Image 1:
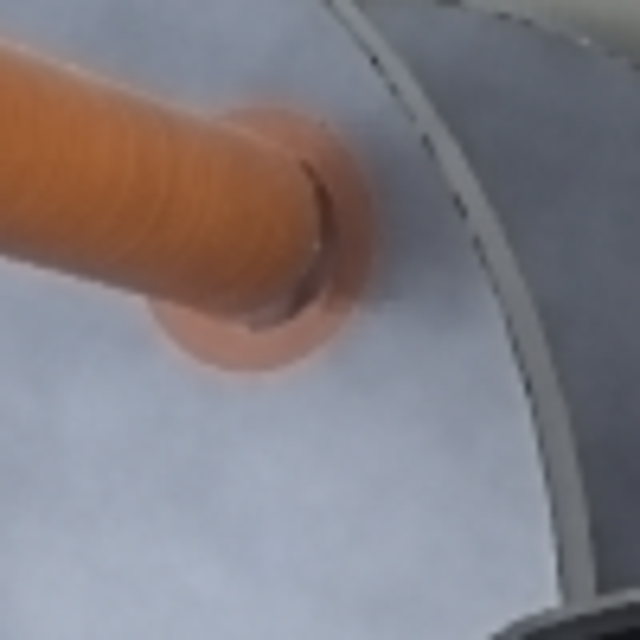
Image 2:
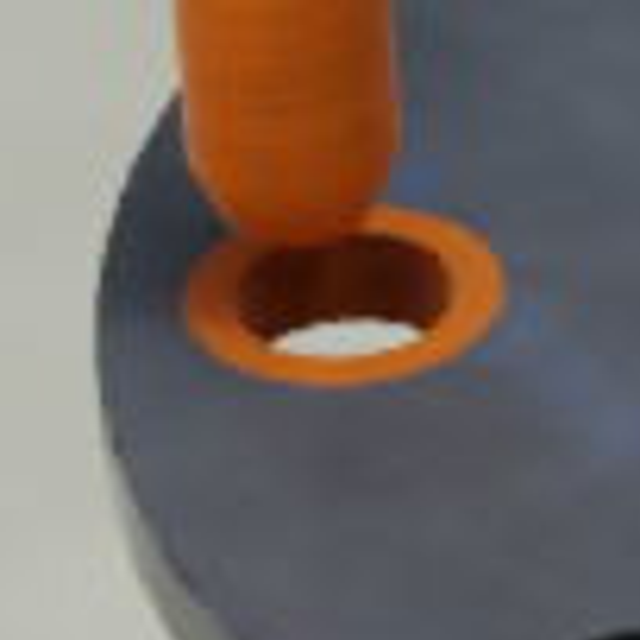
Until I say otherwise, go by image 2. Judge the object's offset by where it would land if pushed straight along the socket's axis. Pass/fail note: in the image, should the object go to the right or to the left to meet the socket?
To the right

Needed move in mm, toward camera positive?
2 mm

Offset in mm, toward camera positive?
-2 mm
